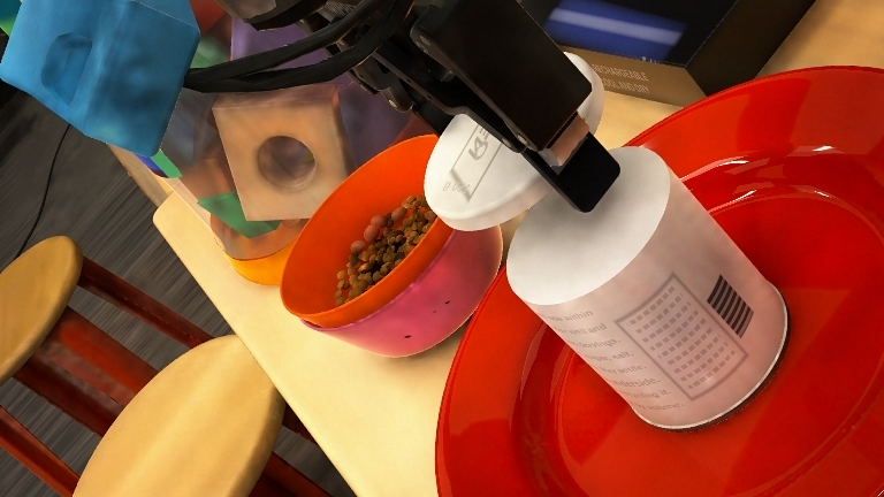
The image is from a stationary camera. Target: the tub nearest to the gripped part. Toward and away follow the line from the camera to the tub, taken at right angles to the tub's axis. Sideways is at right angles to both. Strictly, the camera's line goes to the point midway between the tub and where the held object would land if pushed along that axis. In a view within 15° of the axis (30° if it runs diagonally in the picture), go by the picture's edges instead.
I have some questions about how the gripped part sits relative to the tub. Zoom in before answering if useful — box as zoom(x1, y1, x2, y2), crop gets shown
zoom(360, 20, 730, 390)
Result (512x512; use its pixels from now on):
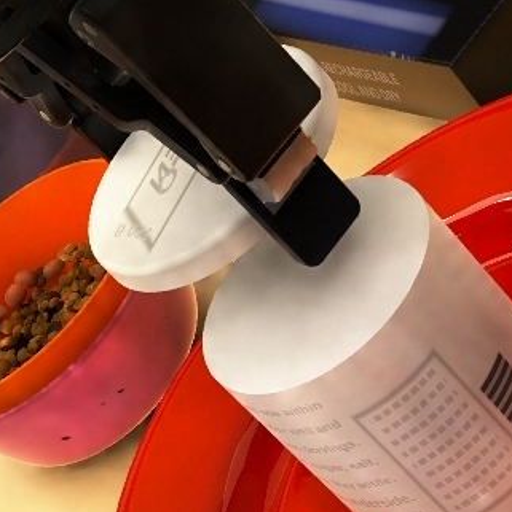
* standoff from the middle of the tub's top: 29 mm
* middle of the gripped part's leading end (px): x=218, y=175
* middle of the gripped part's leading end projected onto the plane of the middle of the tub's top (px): x=282, y=242
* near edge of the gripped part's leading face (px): x=272, y=231
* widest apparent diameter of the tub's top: 275 px
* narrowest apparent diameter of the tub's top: 153 px
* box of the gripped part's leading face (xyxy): [106, 62, 339, 293]
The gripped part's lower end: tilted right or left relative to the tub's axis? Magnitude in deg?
1° right
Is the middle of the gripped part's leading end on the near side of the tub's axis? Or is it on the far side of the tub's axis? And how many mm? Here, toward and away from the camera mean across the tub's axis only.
25 mm to the far side
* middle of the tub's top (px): x=311, y=281
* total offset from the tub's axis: 25 mm
